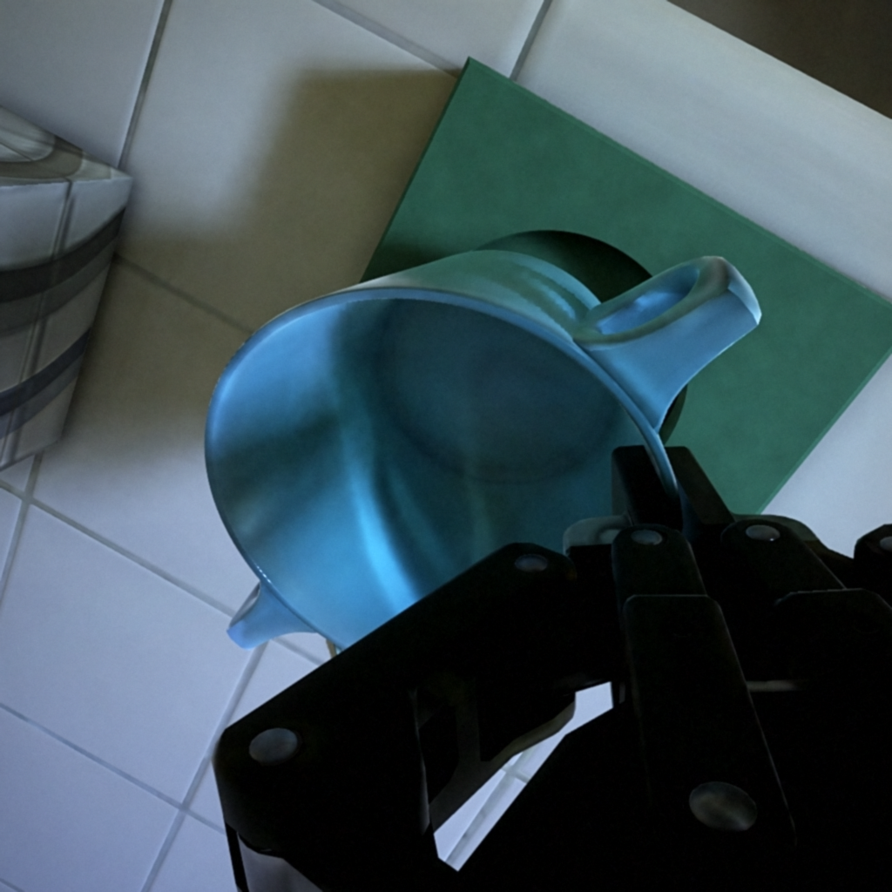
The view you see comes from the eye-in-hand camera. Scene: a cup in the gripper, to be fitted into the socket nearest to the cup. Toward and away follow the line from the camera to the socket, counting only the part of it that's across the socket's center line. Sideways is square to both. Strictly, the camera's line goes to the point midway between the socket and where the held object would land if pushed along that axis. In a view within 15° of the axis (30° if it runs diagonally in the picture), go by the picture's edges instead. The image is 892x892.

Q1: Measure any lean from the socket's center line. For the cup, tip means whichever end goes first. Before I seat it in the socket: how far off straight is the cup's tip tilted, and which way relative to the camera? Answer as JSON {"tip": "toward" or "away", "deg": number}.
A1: {"tip": "toward", "deg": 13}
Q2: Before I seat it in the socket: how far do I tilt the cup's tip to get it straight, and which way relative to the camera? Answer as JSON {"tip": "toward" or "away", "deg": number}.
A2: {"tip": "away", "deg": 13}
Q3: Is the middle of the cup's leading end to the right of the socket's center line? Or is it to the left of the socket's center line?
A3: left
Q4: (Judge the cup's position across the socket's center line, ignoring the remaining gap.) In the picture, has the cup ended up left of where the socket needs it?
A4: Yes
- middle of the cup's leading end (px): (498, 369)
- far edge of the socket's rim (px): (480, 487)
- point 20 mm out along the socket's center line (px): (532, 394)
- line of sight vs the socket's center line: 16°
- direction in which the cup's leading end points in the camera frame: [0.27, -0.54, 0.80]
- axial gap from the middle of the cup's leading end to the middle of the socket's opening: 11.5 mm
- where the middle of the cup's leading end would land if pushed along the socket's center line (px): (505, 358)
